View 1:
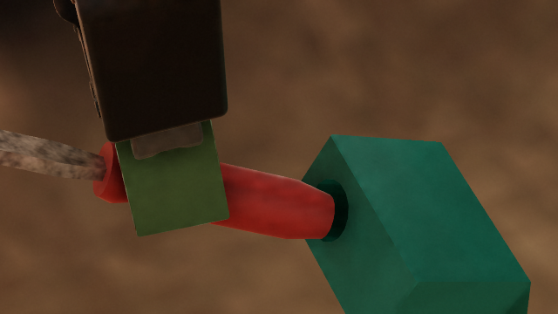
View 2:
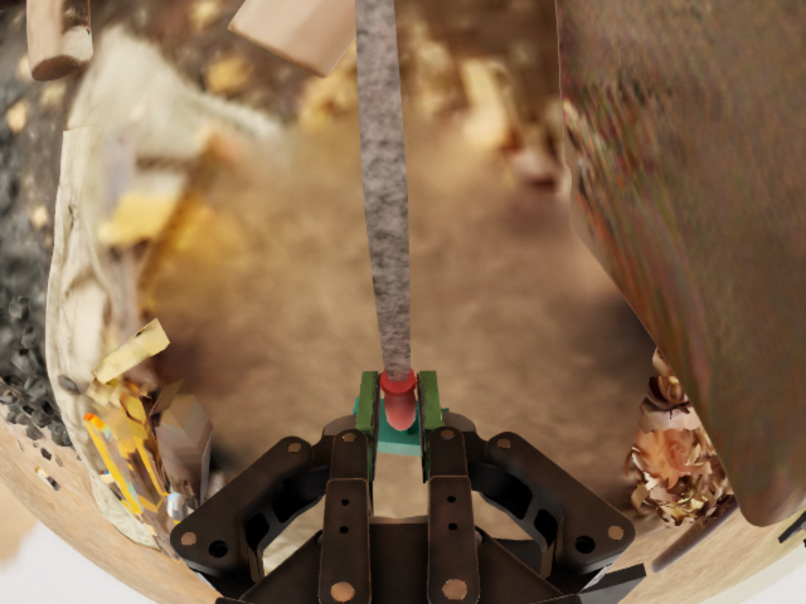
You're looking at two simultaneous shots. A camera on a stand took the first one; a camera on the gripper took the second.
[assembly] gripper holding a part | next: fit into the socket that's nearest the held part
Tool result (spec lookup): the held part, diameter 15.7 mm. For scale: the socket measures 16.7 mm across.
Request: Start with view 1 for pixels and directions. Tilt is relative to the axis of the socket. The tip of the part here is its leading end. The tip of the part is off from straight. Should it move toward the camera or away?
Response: away
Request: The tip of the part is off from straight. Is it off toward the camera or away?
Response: toward
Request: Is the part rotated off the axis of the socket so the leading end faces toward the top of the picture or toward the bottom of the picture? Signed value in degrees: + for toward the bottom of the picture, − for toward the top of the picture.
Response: 9
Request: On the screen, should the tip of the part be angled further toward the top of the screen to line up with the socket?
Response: Yes
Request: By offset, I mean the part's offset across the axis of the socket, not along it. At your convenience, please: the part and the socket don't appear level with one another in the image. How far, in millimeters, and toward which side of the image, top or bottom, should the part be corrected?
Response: Toward the top, 1.6 mm
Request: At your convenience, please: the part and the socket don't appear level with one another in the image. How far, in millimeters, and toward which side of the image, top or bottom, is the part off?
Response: Toward the bottom, 1.6 mm
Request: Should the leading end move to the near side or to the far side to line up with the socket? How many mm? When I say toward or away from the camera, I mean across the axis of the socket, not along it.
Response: Far side, 3.6 mm
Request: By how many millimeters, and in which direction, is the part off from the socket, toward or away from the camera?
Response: 3.6 mm toward the camera
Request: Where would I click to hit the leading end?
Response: x=324, y=216
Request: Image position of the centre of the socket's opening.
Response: x=328, y=210
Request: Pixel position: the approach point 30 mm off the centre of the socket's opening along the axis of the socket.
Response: x=236, y=207
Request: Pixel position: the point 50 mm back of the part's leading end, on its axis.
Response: x=147, y=178
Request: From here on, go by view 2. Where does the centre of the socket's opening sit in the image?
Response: x=409, y=420
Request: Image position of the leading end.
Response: x=401, y=420
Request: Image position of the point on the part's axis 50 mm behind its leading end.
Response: x=398, y=388
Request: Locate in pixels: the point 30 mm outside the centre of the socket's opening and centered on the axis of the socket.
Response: x=394, y=404
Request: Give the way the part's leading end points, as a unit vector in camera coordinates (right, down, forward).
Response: [0.02, 0.59, 0.81]
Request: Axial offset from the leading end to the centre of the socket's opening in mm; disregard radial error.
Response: 4.2 mm
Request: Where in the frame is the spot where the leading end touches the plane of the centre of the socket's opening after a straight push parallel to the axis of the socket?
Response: x=403, y=422
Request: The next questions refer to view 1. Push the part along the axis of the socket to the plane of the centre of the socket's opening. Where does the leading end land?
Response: x=336, y=216
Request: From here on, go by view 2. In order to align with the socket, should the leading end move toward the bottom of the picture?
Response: No
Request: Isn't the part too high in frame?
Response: No
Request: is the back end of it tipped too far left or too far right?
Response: right
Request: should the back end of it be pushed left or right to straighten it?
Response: left
